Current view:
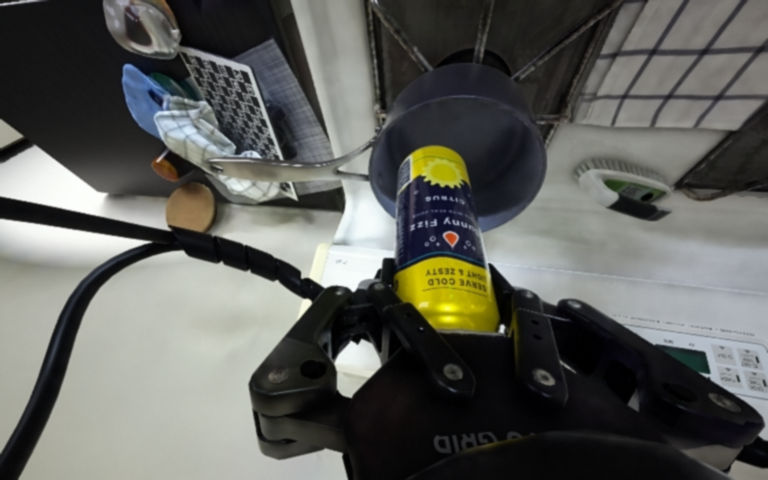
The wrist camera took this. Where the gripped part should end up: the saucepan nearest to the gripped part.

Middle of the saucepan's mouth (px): (448, 184)
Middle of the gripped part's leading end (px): (430, 170)
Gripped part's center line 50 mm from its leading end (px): (434, 212)
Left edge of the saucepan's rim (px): (371, 180)
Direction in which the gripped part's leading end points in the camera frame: [0.06, -0.80, 0.60]
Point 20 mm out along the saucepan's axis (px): (447, 198)
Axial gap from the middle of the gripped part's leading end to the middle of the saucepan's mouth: 20.6 mm
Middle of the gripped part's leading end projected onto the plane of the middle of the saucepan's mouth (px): (432, 156)

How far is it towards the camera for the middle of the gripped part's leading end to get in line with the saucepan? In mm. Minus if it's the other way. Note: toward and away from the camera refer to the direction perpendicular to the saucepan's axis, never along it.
-31.4

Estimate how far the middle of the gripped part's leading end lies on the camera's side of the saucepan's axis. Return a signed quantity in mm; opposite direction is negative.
31.4

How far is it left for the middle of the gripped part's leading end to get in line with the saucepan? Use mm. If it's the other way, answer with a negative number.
-17.5

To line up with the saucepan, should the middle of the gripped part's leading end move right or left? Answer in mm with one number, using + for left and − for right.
-17.5

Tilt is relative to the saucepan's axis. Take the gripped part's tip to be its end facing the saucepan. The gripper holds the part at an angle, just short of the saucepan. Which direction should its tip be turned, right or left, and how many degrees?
Right, 7.7 degrees
